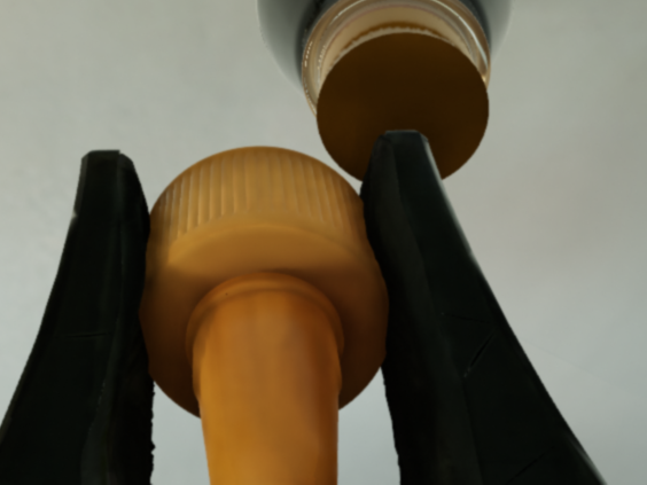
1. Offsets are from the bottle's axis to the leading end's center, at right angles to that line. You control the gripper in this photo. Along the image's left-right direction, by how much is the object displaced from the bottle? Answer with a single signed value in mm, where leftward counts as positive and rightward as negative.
+19.7 mm
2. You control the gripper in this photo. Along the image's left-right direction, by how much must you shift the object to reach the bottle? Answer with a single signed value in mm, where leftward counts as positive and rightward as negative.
-19.7 mm
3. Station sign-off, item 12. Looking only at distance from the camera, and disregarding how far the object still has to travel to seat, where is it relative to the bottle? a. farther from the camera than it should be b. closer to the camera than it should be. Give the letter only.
a
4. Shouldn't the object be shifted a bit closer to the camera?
Yes
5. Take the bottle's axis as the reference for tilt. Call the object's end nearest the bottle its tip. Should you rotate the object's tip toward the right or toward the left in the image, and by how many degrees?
Toward the right, 7°
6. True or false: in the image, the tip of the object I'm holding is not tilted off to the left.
False
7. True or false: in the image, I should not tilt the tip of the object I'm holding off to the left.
True
